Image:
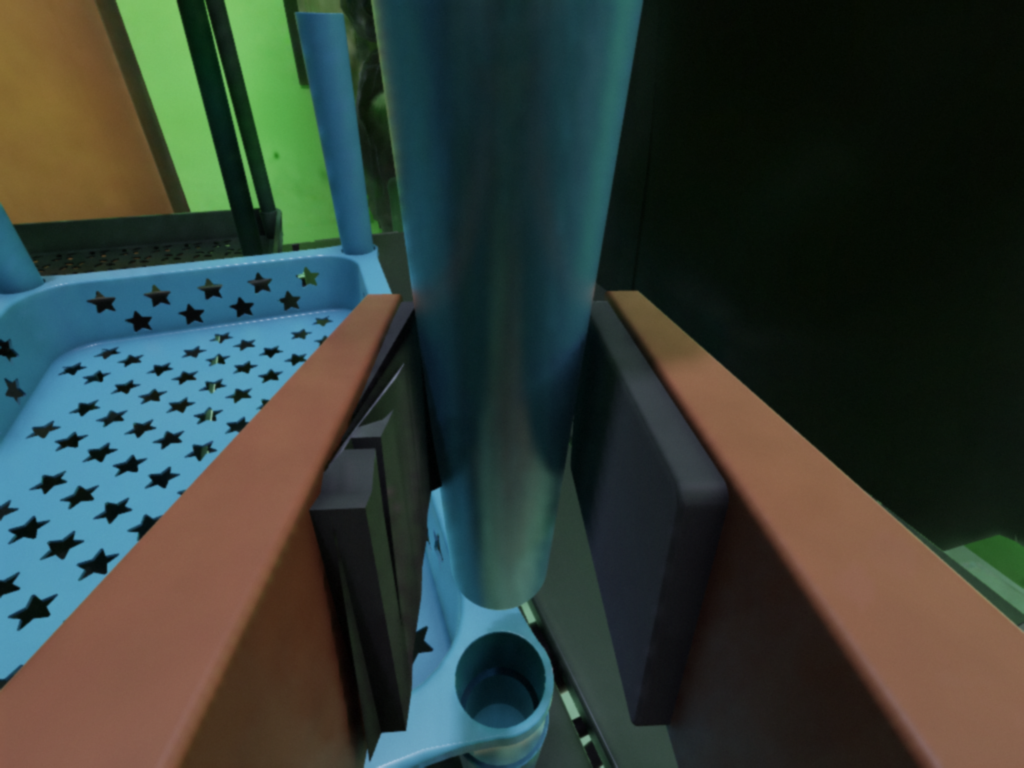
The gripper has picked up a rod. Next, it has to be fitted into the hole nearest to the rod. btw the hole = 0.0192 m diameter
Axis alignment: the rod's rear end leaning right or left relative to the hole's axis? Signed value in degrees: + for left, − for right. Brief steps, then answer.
Bottom at [499, 565]
50 mm back along its center line: [502, 347]
If it were straight, that would be at [502, 329]
The difference has a component of 0.2 px right
At about 8.2 px/mm, that's 0.2 / 8.2 = 0.0 mm
Its rear end leans asin(0.0 / 50) = 0° that way
=> 0

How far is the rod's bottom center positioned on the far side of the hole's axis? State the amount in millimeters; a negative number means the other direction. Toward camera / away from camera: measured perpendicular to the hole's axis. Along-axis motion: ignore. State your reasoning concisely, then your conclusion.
Bottom at [499, 565], hole at [500, 676]
Gap along the axis ≈ 33.4 mm
Pushed straight in, it lands at [498, 653]
Its miss has a component of 22.2 px away from the camera
Scale that way ≈ 4.75 px/mm
Offset = 22.2 / 4.75 = 4.7 mm
=> 4.7

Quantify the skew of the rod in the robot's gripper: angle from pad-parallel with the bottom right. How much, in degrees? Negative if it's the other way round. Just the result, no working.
-1

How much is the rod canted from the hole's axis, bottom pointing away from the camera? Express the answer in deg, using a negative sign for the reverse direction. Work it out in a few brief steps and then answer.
If it were straight, the rod would be seen about 34° from end-on
It's seen about 29° from end-on
Its rear end leans 34 - 29 = 5° toward the camera, so its bottom points away from the camera
=> 5
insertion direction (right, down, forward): [-0.02, 0.81, 0.59]
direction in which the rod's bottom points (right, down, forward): [-0.02, 0.76, 0.65]
